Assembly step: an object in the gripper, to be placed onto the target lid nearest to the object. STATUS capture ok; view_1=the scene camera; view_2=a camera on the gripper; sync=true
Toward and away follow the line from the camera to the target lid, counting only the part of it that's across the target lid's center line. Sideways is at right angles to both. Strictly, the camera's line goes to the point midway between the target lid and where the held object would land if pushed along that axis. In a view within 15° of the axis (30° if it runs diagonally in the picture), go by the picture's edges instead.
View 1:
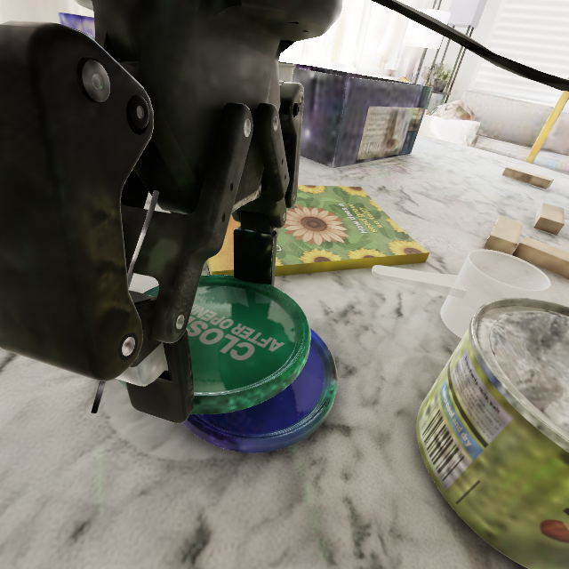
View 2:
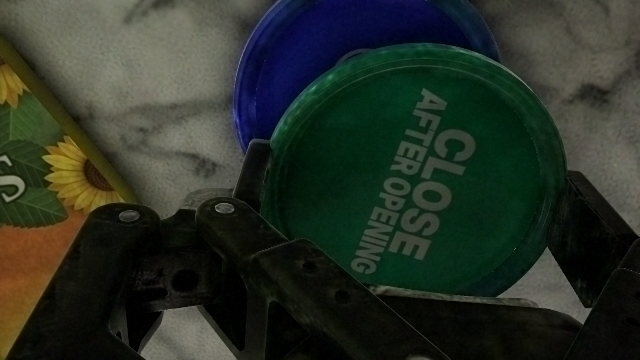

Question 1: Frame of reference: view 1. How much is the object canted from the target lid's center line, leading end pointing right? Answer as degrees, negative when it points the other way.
1
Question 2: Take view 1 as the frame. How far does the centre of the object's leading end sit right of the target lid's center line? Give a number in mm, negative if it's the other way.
-19.9
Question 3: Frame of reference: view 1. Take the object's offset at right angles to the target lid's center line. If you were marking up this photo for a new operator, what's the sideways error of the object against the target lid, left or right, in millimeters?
Left, 19.9 mm
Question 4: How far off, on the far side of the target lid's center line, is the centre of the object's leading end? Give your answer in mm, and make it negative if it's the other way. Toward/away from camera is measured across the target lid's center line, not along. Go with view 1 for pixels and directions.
-3.3
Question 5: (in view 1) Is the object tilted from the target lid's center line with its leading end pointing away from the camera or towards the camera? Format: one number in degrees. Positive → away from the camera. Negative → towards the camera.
-5
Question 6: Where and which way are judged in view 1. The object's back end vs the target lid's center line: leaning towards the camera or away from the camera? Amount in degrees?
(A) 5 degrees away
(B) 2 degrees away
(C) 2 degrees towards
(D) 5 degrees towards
A
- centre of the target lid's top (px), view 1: [255, 361]
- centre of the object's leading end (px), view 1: [215, 334]
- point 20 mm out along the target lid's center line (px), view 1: [258, 333]
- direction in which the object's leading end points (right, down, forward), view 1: [-0.10, 0.86, 0.51]
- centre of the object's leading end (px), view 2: [410, 191]
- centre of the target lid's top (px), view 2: [371, 111]
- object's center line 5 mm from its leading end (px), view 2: [412, 199]
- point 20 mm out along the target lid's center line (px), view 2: [382, 131]
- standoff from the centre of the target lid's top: 21.2 mm
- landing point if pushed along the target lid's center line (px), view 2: [396, 164]
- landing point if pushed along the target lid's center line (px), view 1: [215, 365]
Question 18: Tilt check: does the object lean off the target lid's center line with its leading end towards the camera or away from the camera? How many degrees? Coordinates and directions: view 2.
0 degrees
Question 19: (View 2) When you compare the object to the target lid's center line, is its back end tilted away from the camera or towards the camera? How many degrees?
0 degrees
